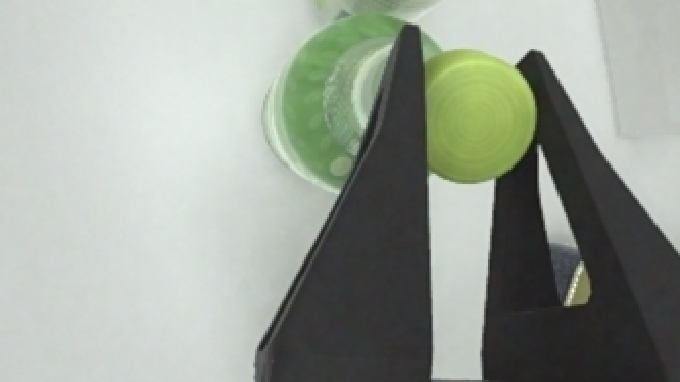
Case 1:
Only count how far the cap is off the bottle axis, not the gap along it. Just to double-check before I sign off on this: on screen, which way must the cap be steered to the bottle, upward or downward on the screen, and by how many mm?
Upward, 6.0 mm

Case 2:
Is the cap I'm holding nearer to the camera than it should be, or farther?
It's farther than it should be.

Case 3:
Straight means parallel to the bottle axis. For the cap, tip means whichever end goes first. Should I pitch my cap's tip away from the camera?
No.

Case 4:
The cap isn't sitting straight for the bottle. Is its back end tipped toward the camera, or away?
Toward

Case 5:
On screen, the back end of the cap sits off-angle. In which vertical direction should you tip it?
Up

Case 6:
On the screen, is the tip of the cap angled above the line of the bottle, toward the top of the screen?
Yes

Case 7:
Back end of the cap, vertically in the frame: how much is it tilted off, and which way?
13°, down
